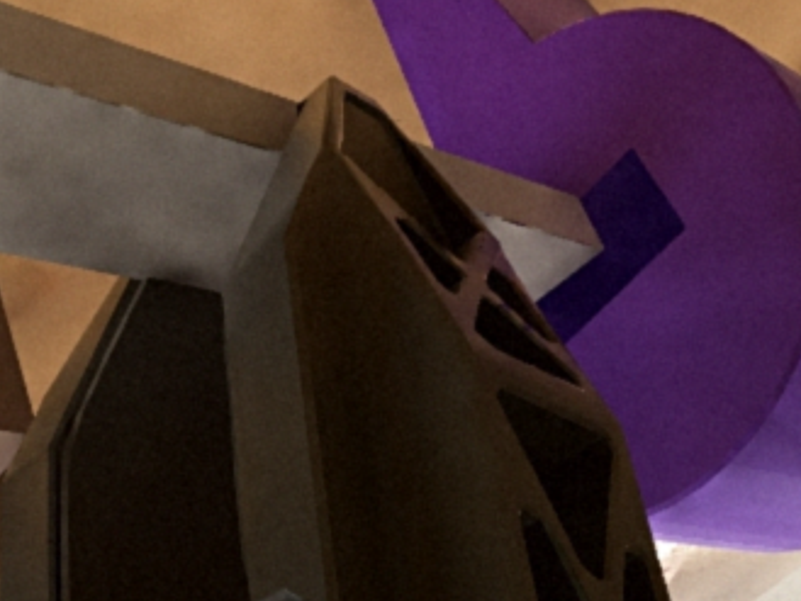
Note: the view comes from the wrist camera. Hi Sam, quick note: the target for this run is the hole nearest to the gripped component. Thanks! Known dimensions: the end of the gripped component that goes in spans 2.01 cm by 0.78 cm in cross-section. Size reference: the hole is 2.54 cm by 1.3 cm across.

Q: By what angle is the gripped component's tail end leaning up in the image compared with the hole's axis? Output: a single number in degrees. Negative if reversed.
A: -1

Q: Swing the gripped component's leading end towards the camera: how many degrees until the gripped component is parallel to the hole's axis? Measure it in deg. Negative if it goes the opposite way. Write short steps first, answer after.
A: Leading end at (527, 272)
50 mm back along its center line: (196, 179)
If it were straight, that would be at (177, 160)
The difference has a component of 22.6 px towards the camera
At about 6.4 px/mm, that's 22.6 / 6.4 = 3.5 mm
Its tail end leans asin(3.5 / 50) = 4° that way, so its leading end points away from the camera
Final answer: +4

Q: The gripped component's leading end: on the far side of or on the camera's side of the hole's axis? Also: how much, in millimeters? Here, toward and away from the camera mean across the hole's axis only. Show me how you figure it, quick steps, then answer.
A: Leading end at (527, 272), hole at (582, 262)
Gap along the axis ≈ 1.7 mm
Pushed straight in, it lands at (536, 275)
Its miss has a component of 38.6 px away from the camera
Scale that way ≈ 6.57 px/mm
Offset = 38.6 / 6.57 = 5.9 mm
Final answer: far side, 5.9 mm

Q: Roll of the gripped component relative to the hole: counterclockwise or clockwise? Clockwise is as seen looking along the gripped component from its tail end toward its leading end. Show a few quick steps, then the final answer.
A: Across its leading end, its midline runs from (468, 320) to (590, 222)
Matched to the hole, that would run from (472, 327) to (586, 215)
So it's rolled about 6° clockwise
Final answer: clockwise

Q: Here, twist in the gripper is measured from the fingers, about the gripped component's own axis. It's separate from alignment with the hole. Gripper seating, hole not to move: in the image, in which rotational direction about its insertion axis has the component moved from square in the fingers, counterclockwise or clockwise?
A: Counterclockwise

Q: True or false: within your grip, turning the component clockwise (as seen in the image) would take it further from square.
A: False

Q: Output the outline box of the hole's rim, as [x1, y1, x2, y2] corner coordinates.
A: [488, 146, 686, 375]

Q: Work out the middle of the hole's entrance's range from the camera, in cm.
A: 16.1 cm

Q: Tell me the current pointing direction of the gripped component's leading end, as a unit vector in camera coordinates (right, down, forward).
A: [0.61, 0.15, 0.77]

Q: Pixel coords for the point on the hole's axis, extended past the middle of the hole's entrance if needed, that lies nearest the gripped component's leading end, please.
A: (573, 259)
